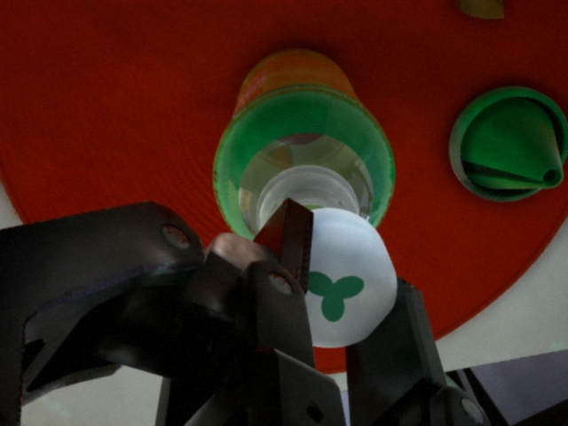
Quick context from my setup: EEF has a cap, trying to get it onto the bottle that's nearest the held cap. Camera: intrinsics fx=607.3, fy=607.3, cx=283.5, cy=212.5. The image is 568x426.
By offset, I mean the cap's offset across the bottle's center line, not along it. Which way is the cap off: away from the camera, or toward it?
toward
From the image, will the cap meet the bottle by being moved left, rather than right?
Yes
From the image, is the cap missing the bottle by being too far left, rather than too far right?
No
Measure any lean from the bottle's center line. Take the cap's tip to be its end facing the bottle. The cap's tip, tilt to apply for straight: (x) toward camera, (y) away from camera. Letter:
x
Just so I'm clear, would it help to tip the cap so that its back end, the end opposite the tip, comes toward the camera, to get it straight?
No
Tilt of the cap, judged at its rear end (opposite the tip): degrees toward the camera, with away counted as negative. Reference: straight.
2°
